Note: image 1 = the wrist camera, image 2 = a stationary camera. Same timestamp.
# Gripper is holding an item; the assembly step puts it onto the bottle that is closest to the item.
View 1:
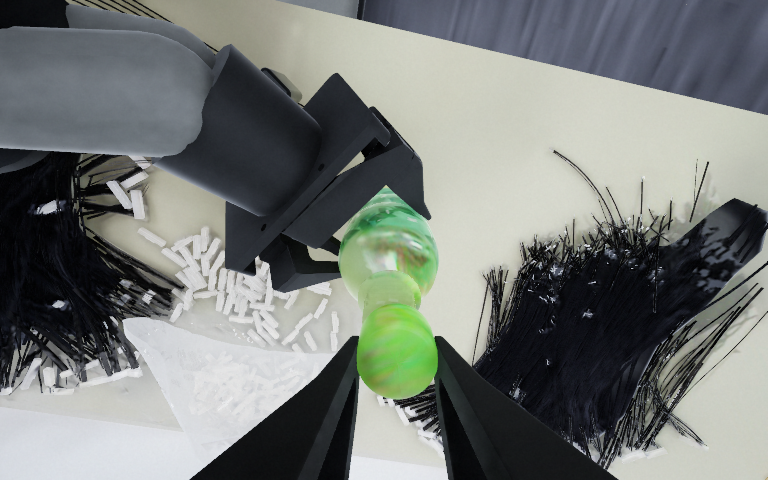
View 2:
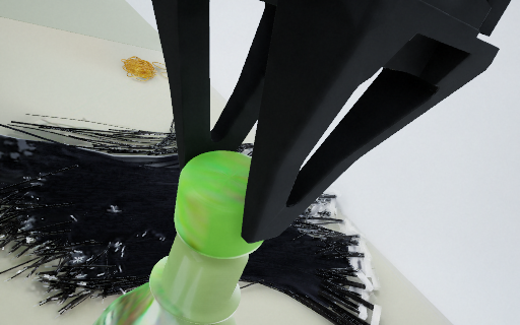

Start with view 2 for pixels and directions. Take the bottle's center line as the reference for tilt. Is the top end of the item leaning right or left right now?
Left

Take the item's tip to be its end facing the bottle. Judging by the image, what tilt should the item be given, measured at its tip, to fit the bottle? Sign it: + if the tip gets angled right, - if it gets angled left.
-9.2°

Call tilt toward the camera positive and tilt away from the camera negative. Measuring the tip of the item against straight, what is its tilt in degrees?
-12.2°

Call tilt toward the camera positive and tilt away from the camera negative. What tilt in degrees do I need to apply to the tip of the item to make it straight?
+12.2°

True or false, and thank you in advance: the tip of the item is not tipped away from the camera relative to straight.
False

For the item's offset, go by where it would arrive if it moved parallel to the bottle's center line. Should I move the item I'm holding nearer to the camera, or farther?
I should move it nearer.
